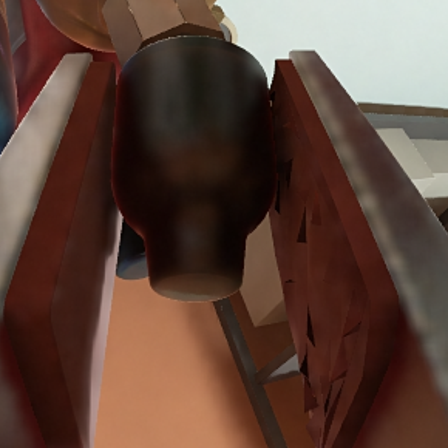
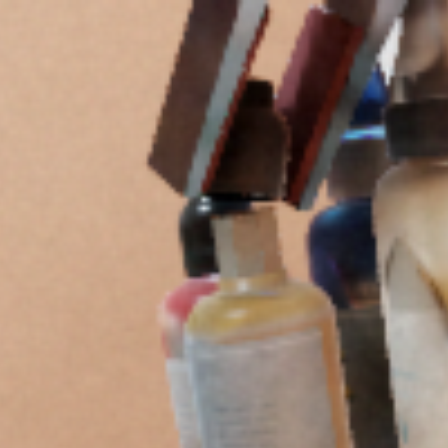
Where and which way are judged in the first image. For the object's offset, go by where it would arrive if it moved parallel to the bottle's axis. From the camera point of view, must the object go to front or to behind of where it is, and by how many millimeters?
To front, 0.7 mm

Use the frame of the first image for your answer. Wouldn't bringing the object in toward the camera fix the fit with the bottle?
Yes

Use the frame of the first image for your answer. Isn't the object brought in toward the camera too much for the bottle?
No

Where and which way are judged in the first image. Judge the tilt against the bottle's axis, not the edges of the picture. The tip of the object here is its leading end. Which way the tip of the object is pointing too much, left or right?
It points too much to the right.

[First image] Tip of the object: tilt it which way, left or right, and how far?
17.6° to the left
